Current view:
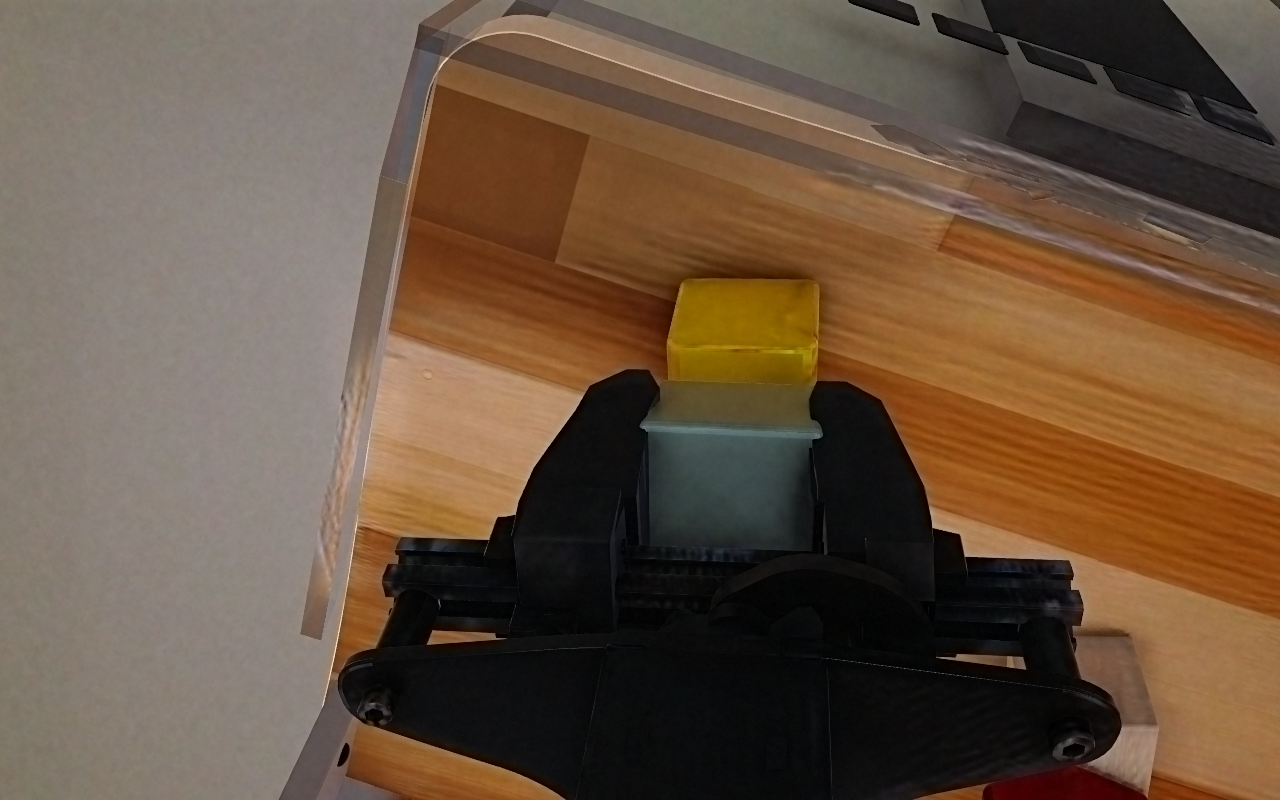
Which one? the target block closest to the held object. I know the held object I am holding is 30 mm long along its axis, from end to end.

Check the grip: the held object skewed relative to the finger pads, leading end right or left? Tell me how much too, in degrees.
1.2° right
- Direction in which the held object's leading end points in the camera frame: [0.14, -0.26, 0.96]

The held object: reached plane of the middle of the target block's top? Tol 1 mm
No

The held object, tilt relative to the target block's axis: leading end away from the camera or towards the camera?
Away

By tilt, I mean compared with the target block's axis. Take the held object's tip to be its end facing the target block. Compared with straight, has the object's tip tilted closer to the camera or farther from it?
Farther from the camera.

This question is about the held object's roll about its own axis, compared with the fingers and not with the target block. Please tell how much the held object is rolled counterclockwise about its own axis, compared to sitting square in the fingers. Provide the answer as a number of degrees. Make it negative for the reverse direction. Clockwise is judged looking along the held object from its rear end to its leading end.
-1.0
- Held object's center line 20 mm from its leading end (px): (730, 493)

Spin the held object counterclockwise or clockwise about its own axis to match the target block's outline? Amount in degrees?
1.1° counterclockwise

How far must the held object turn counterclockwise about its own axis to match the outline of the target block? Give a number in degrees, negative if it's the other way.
1.1
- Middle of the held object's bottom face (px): (737, 457)
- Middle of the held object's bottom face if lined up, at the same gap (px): (736, 456)
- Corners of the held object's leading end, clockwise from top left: (659, 377), (820, 383), (813, 535), (658, 526)

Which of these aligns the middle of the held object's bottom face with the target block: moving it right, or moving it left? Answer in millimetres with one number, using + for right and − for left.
0
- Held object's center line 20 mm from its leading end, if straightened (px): (729, 525)
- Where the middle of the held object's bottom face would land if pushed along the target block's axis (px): (742, 412)
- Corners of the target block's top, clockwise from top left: (667, 345), (815, 349), (811, 475), (673, 469)
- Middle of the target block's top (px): (741, 412)
